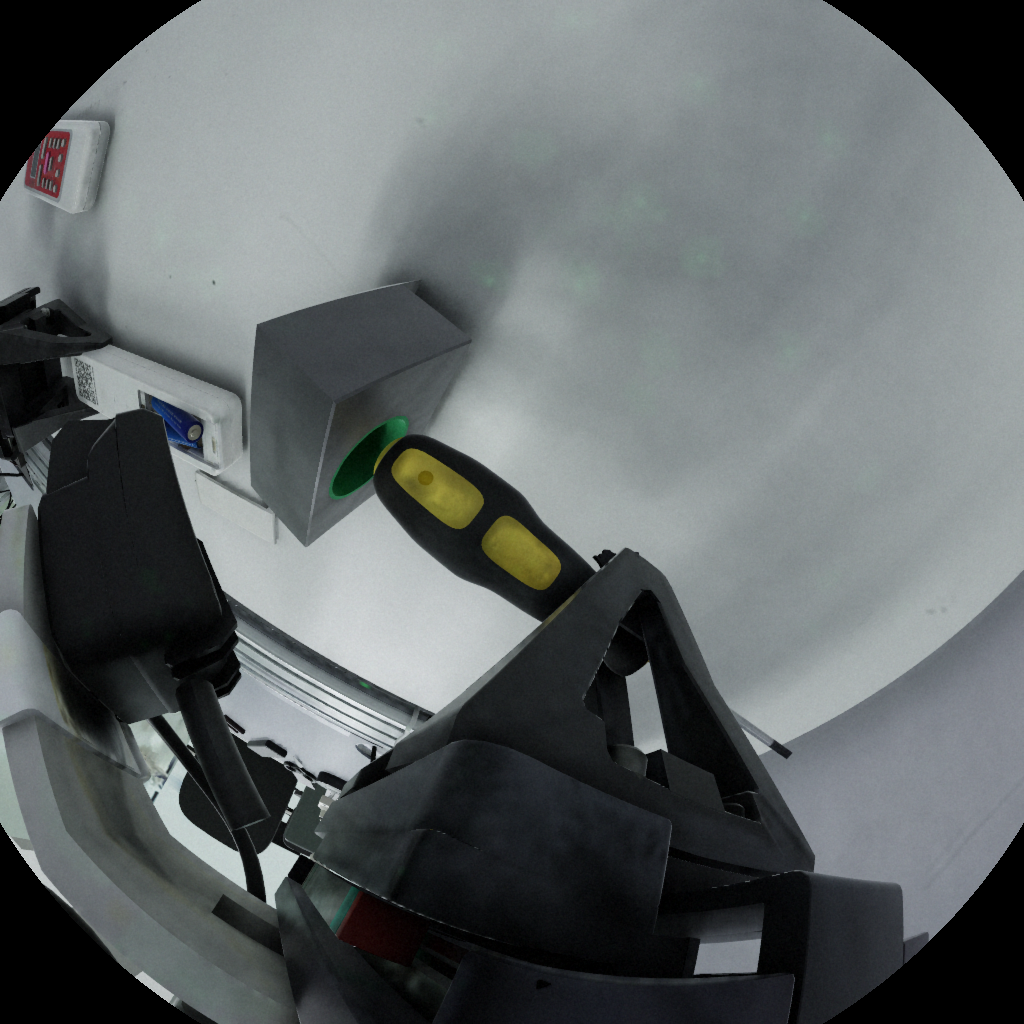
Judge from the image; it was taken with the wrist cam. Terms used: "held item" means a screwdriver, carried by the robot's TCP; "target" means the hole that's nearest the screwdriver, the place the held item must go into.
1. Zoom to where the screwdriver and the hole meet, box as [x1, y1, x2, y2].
[330, 320, 680, 670]
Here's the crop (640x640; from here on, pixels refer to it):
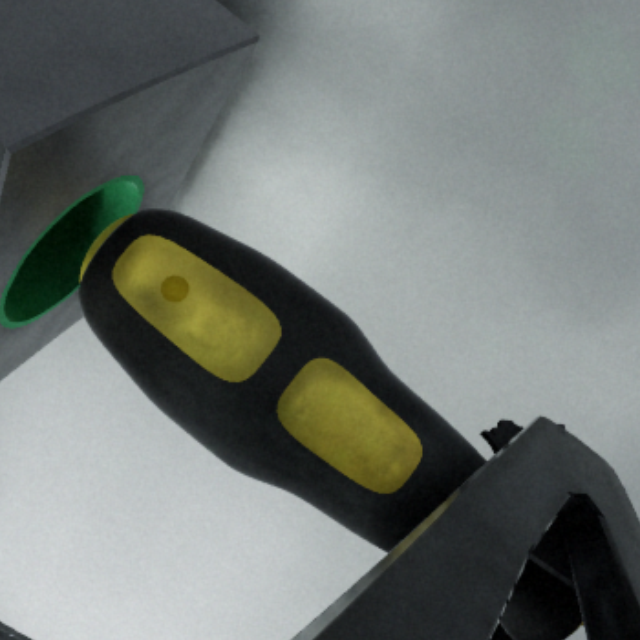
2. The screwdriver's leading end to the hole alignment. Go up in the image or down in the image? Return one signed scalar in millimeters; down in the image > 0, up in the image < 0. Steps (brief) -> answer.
Leading end at (100, 242), hole at (72, 253)
Gap along the axis ≈ 3.6 mm
Pushed straight in, it lands at (82, 225)
Its miss has a component of 26.6 px up in the image
Scale that way ≈ 6.94 px/mm
Offset = 26.6 / 6.94 = 3.8 mm
Answer: 3.8
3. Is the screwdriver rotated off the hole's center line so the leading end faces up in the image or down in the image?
Down
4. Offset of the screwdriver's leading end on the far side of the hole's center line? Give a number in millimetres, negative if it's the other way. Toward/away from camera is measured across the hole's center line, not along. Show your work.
Leading end at (100, 242), hole at (72, 253)
Gap along the axis ≈ 3.6 mm
Pushed straight in, it lands at (82, 225)
Its miss has a component of 11.6 px closer to the camera
Scale that way ≈ 2.24 px/mm
Offset = 11.6 / 2.24 = 5.2 mm
Answer: -5.2
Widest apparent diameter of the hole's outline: 185 px
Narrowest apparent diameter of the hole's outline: 60 px
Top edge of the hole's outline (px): (137, 185)
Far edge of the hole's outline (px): (93, 270)
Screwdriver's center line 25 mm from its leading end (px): (238, 352)
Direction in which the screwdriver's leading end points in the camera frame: [-0.79, -0.61, 0.00]
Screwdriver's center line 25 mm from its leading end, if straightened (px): (229, 363)
